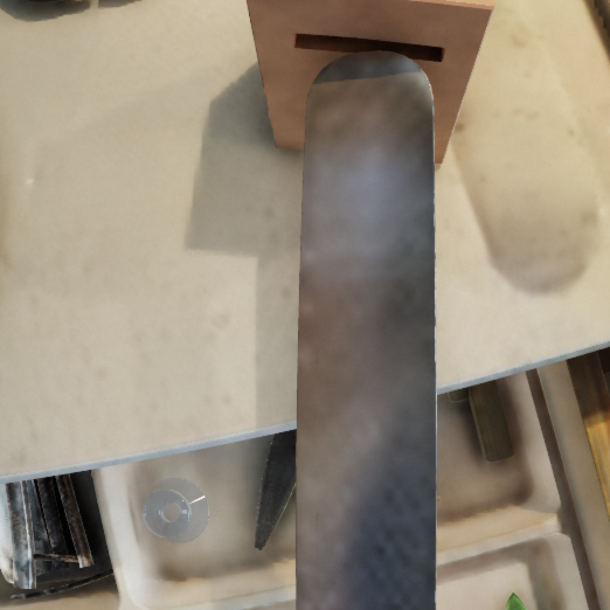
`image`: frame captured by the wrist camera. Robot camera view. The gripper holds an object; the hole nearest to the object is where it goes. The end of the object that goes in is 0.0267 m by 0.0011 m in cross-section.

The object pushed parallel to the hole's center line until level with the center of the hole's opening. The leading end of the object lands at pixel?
(368, 45)
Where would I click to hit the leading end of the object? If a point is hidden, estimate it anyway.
(368, 51)
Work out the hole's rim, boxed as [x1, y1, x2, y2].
[291, 32, 446, 62]
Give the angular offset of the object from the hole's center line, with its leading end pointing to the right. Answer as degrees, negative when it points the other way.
-6
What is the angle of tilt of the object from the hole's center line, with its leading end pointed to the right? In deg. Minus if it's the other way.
-6
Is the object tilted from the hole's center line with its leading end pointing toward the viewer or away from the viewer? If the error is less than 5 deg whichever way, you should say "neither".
toward
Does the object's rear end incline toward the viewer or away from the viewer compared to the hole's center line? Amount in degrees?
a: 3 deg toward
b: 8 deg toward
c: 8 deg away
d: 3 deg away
c
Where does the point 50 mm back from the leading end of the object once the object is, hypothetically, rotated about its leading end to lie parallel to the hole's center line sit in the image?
(343, 289)
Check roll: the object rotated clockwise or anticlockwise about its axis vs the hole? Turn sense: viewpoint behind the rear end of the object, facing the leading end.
anticlockwise
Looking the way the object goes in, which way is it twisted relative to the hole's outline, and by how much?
Counterclockwise, 14°
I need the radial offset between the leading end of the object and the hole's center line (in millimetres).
0.5 mm
